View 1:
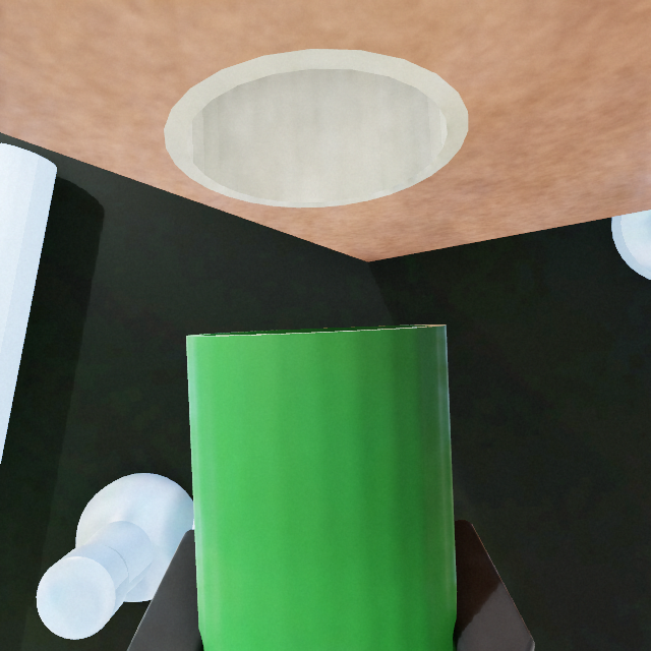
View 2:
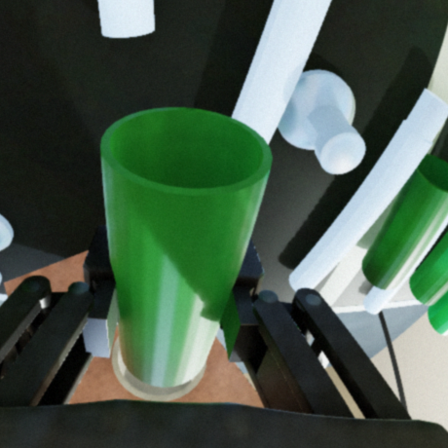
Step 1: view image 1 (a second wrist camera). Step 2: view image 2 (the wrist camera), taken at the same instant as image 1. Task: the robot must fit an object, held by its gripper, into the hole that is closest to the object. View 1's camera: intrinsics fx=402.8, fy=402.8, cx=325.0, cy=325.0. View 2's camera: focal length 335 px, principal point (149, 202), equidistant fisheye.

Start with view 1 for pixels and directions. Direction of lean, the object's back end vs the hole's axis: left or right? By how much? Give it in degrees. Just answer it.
left, 1 degree

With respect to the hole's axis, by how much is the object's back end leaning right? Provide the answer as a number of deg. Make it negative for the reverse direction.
-1

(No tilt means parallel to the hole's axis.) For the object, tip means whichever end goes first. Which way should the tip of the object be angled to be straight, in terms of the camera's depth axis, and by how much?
Away from the camera, 4°

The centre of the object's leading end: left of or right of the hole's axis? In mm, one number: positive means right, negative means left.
-1

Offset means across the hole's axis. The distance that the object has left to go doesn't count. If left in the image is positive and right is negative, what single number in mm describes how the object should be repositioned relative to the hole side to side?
-1 mm

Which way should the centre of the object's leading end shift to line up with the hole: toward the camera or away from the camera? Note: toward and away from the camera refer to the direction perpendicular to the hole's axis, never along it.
away
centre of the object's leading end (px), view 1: (316, 329)
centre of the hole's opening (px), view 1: (317, 156)
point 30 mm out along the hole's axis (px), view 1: (329, 372)
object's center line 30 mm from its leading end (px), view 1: (327, 574)
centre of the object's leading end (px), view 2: (164, 346)
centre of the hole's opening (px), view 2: (159, 356)
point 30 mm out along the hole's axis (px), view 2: (161, 326)
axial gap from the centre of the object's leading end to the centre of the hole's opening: 24 mm
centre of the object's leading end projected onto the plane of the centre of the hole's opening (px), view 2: (161, 367)
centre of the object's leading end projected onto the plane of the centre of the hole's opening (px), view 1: (306, 136)

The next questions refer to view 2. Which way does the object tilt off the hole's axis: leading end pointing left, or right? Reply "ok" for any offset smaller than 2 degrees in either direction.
ok

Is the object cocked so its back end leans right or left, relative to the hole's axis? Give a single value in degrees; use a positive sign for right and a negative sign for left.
1

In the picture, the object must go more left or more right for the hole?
More left

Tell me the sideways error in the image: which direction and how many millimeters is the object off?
Right, 1 mm
